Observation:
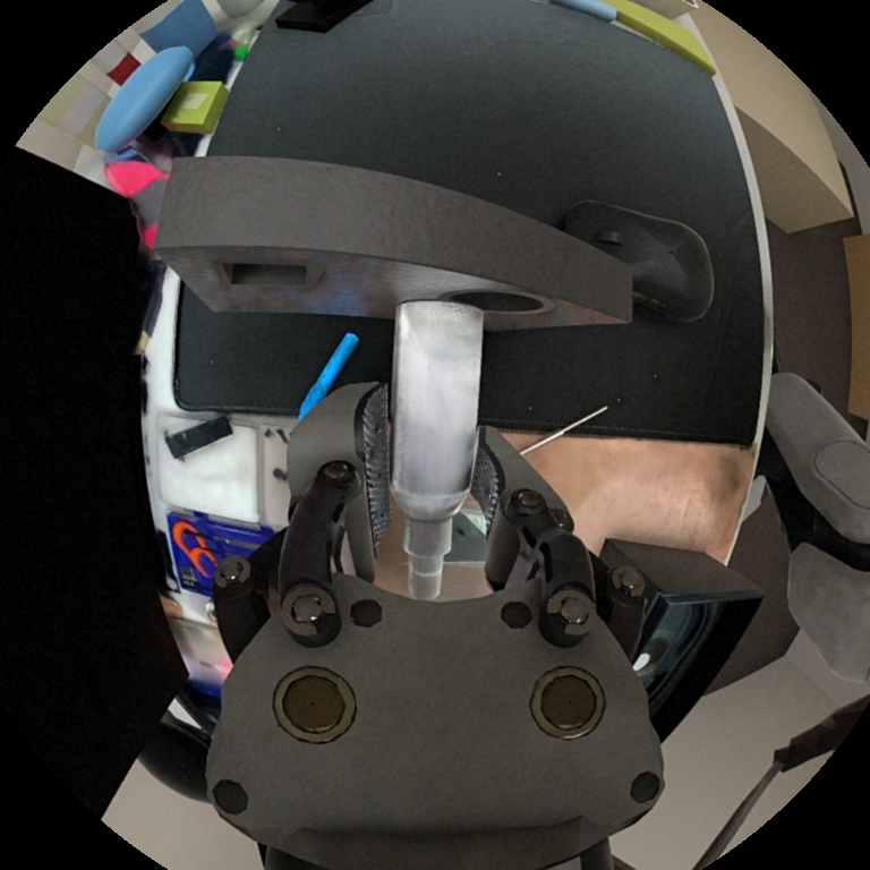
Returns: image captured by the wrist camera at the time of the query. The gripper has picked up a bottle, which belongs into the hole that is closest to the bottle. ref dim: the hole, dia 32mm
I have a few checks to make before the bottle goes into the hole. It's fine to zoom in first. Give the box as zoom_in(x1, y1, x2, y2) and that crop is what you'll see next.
zoom_in(250, 210, 660, 620)
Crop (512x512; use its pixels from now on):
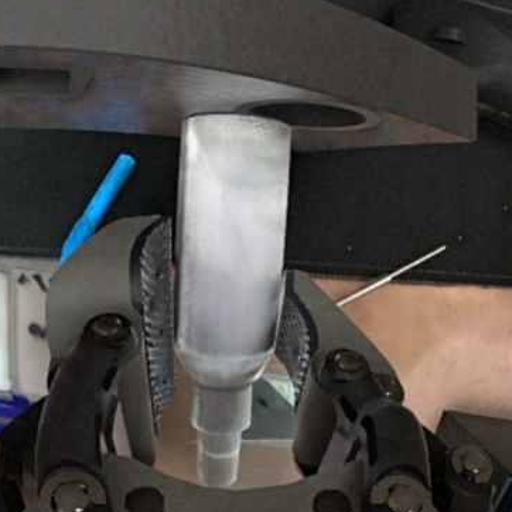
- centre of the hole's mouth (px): (307, 116)
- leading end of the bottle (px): (236, 117)
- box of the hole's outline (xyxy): [247, 102, 366, 127]
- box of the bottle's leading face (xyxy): [186, 106, 286, 126]
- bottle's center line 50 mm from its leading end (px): (226, 291)
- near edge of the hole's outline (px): (313, 103)
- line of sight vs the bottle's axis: 79°
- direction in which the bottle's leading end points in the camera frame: [0.06, -0.98, -0.18]
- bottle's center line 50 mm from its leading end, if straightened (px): (227, 291)
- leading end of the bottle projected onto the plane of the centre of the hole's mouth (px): (236, 116)

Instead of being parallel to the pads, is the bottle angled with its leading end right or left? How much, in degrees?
right, 1°

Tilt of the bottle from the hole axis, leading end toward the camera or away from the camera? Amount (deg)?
0°

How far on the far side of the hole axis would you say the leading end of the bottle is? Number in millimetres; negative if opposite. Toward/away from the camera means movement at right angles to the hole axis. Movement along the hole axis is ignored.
+6
